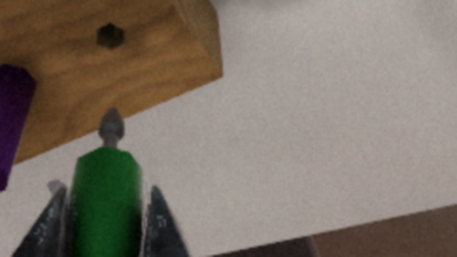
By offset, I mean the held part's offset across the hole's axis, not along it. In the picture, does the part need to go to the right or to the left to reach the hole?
It needs to go to the left.
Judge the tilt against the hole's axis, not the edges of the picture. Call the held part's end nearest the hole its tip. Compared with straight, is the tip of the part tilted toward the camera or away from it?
The tip is tilted 6° away from the camera.
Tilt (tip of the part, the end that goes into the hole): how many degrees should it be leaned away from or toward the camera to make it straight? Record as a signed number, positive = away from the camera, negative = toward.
-6°
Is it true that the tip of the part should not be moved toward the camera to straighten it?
No
